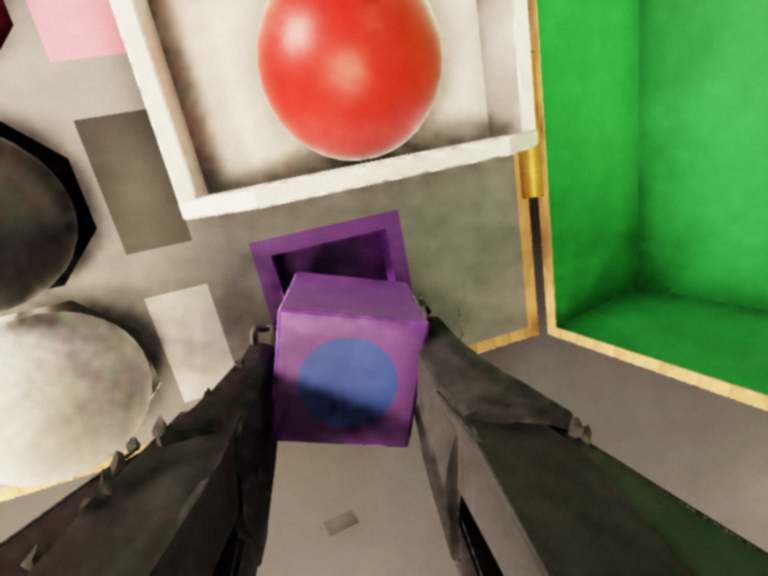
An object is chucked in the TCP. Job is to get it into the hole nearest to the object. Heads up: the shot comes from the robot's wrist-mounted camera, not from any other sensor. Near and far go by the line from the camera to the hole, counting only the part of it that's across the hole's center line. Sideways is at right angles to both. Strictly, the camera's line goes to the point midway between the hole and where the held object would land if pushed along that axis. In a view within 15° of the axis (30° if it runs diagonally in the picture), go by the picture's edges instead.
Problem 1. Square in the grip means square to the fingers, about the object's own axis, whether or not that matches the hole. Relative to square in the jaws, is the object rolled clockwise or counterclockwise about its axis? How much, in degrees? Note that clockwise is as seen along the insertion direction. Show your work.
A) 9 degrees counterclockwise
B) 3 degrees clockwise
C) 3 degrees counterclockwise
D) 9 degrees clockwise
Across its leading end, its midline runs from (291, 324) to (400, 333)
Square in the fingers, that would run from (291, 332) to (401, 325)
So it's rolled about 9° clockwise
Final answer: D
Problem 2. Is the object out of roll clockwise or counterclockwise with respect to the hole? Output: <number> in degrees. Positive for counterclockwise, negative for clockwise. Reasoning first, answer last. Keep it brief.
Across its leading end, its midline runs from (291, 324) to (400, 333)
Matched to the hole, that would run from (292, 339) to (400, 318)
So it's rolled about 17° clockwise
Final answer: -17
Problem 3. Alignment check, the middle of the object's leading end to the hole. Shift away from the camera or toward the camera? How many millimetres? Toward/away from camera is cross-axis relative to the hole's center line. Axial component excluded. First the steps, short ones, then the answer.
Leading end at (347, 329), hole at (342, 296)
Gap along the axis ≈ 9.6 mm
Pushed straight in, it lands at (339, 314)
Its miss has a component of 13.8 px away from the camera
Scale that way ≈ 4.24 px/mm
Offset = 13.8 / 4.24 = 3.3 mm
Final answer: Toward, 3.3 mm
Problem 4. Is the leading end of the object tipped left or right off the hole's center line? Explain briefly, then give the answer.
Leading end at (347, 329)
20 mm back along its center line: (347, 377)
If it were straight, that would be at (368, 373)
The difference has a component of 20.4 px left
At about 6.52 px/mm, that's 20.4 / 6.52 = 3.1 mm
Its back end leans asin(3.1 / 20) = 9° that way, so its leading end points right
Final answer: Right
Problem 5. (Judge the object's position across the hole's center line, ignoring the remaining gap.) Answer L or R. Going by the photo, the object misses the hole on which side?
L
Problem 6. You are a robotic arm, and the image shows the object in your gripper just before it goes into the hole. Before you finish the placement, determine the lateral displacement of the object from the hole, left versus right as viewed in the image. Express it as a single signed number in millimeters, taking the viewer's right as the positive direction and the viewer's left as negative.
-2.3 mm
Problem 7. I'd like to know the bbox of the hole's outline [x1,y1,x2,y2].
[270, 229, 405, 362]
